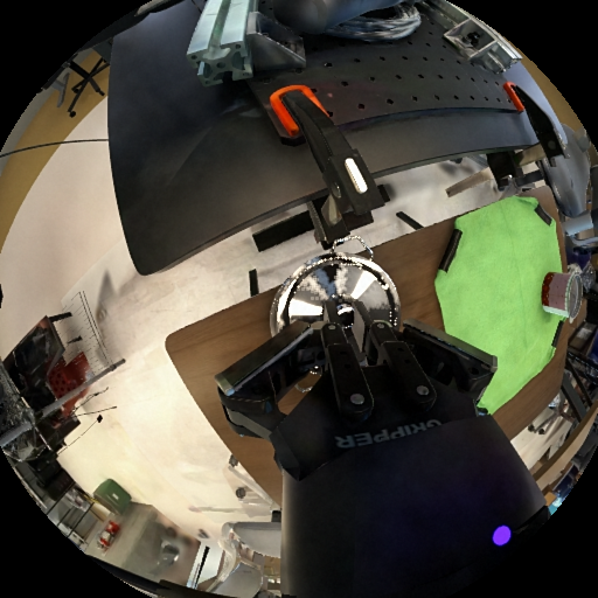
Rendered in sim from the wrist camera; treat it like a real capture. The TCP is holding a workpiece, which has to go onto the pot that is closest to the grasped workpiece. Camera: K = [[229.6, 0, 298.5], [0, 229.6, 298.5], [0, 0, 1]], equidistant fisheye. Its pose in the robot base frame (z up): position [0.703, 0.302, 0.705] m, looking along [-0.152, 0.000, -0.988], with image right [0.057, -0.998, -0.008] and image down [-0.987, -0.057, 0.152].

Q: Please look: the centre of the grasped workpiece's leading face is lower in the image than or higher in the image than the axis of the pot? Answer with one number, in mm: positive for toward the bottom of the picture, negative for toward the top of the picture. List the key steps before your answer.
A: Leading end at [341, 315], pot at [330, 321]
Gap along the axis ≈ 10.5 mm
Pushed straight on, it lands at [339, 312]
Its miss has a component of 9.0 px toward the top of the picture
Scale that way ≈ 1.19 px/mm
Offset = 9.0 / 1.19 = 7.6 mm
Answer: -7.6

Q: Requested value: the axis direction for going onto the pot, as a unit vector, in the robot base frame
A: [0.00, 0.00, -1.00]

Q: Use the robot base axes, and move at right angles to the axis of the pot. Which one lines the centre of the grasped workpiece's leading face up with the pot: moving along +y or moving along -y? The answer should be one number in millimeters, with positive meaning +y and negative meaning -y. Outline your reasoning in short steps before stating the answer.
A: Move right ≈ -7.5 mm, along [0.06, -1.00, 0.00]
Move toward the bottom of the picture ≈ 7.6 mm, along [-1.00, -0.06, 0.00]
y: -7.5 × -1.0 + 7.6 × -0.06 = 7.0 mm
Answer: +7.0

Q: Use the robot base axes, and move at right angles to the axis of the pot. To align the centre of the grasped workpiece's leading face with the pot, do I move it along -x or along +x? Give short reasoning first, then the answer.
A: Move right ≈ -7.5 mm, along [0.06, -1.00, 0.00]
Move toward the bottom of the picture ≈ 7.6 mm, along [-1.00, -0.06, 0.00]
x: -7.5 × 0.06 + 7.6 × -1.0 = -8.0 mm
Answer: -x

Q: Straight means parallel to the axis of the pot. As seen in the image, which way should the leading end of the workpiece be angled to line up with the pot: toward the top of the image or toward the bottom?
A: top

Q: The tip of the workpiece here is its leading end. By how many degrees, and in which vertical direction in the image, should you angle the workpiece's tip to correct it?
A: 11° up
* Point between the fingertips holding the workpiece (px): [342, 312]
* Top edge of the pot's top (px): [331, 260]
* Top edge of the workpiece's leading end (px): [340, 252]
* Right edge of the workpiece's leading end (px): [400, 314]
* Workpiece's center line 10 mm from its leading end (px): [344, 316]
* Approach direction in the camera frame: [0.01, -0.15, 0.99]
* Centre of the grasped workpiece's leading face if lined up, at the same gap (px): [331, 325]
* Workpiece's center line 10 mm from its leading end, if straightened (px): [344, 318]
